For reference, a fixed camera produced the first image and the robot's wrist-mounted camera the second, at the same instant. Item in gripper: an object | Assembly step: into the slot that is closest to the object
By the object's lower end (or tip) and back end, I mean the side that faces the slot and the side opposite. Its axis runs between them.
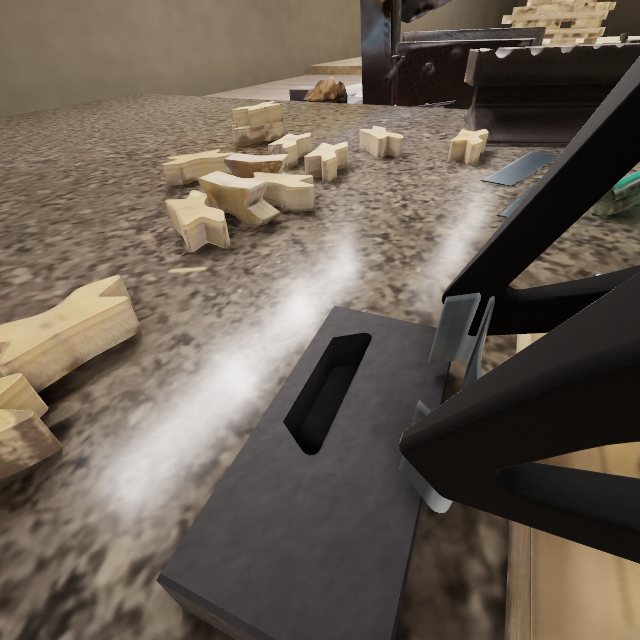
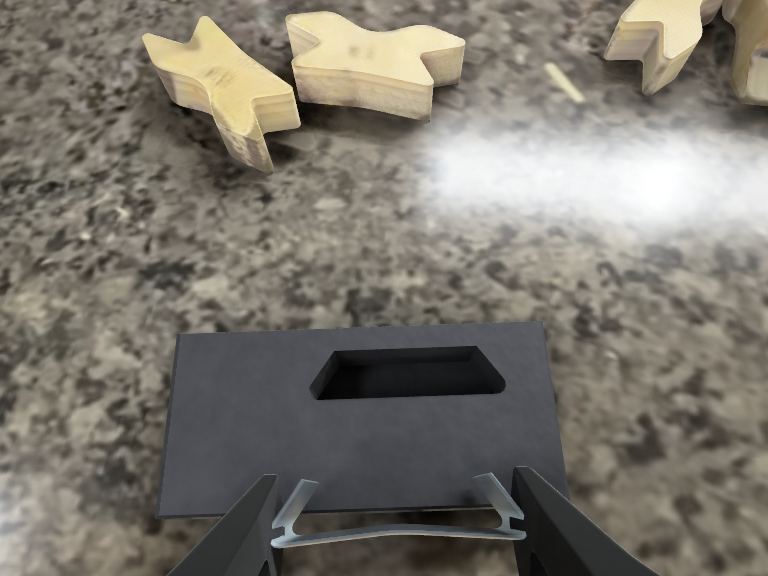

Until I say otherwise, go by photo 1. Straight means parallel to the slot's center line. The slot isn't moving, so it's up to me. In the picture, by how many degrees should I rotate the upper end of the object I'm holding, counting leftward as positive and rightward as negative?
3°
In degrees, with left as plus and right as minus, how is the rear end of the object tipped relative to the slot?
-3°
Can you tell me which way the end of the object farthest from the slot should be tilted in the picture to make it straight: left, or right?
Left
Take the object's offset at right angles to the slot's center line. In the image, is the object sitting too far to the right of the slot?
Yes
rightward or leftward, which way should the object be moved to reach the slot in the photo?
leftward
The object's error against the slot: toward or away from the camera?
Toward
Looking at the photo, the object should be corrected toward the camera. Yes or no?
No
